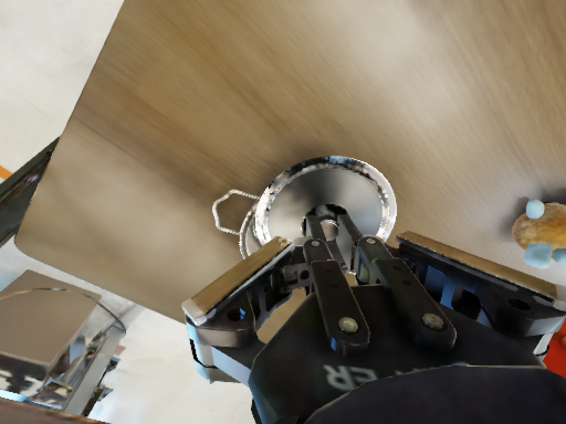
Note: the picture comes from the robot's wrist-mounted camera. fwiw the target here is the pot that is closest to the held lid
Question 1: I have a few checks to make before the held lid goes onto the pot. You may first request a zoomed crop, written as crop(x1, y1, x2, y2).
crop(180, 100, 490, 410)
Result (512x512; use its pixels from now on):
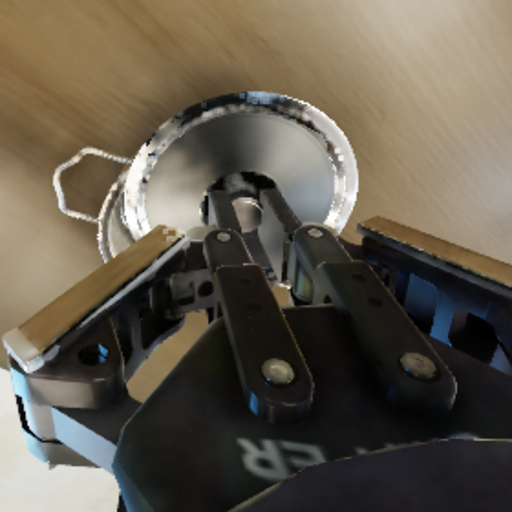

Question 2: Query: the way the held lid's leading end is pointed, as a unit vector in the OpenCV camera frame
[-0.03, -0.52, 0.85]

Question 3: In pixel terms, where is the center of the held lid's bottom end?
(239, 201)

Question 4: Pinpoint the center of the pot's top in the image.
(206, 236)

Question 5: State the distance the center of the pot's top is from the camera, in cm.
19.6 cm

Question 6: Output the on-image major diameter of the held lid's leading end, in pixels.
230 px

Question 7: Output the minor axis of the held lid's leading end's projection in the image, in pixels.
187 px

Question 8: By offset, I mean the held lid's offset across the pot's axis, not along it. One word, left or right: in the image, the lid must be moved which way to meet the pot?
left

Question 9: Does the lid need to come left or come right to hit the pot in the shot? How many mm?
Left, 18.3 mm

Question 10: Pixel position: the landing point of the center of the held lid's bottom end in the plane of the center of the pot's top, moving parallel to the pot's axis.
(237, 196)

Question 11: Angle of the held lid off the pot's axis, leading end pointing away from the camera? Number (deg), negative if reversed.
0

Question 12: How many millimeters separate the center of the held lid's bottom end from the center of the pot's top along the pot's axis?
4.2 mm

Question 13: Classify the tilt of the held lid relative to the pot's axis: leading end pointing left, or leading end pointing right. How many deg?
Right, 1°

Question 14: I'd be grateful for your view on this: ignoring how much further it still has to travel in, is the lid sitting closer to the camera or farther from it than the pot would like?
closer

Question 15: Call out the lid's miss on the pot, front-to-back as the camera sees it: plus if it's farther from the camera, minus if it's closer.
-17.5 mm
